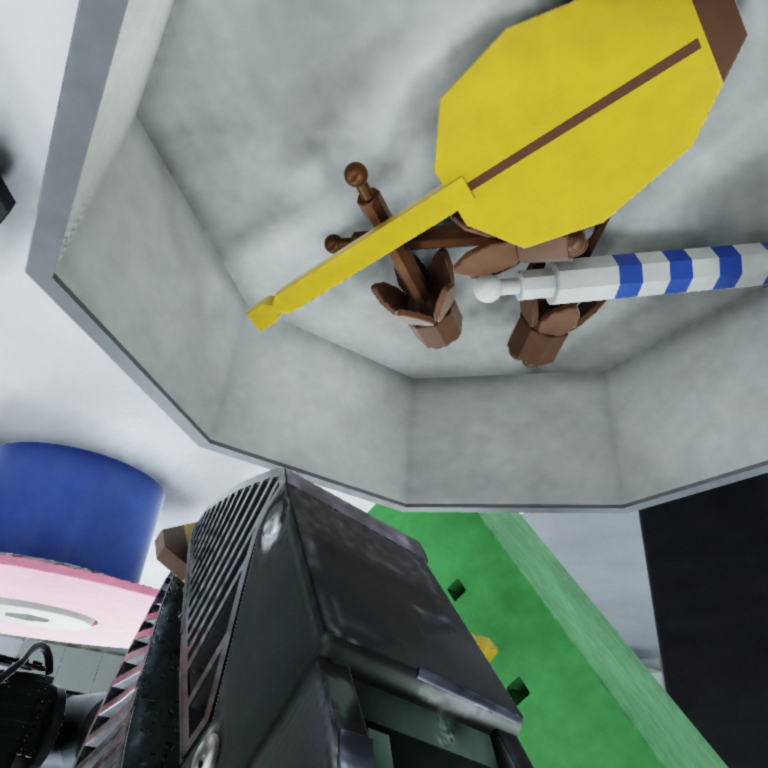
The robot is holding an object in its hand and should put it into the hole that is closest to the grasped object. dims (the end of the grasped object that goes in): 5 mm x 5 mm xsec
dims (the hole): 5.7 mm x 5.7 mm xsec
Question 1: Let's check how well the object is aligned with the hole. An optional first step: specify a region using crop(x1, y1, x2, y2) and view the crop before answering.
crop(420, 570, 580, 730)
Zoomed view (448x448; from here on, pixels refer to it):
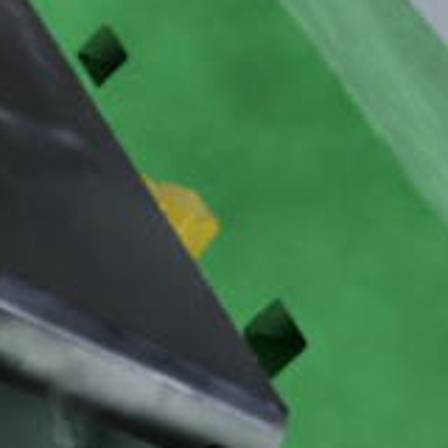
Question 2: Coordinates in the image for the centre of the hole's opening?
(274, 338)
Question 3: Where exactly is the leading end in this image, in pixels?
(194, 227)
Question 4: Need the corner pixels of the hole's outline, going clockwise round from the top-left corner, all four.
(240, 331), (278, 295), (309, 345), (270, 381)
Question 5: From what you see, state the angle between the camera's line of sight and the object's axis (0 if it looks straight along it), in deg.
40
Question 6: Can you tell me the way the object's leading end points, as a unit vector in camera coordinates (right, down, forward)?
[0.73, 0.44, 0.52]
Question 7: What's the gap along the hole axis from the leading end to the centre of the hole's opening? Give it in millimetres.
15.4 mm
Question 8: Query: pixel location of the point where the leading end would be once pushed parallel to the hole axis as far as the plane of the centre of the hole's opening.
(273, 253)
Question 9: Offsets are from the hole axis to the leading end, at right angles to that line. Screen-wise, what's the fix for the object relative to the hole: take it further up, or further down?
Take it further down on the screen.
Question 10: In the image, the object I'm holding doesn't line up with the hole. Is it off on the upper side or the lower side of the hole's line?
upper
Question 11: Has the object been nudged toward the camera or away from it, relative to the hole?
Away from it
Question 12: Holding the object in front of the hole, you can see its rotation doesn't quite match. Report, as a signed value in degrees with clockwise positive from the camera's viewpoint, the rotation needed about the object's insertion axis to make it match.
+8 degrees
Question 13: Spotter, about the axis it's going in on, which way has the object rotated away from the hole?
Counterclockwise
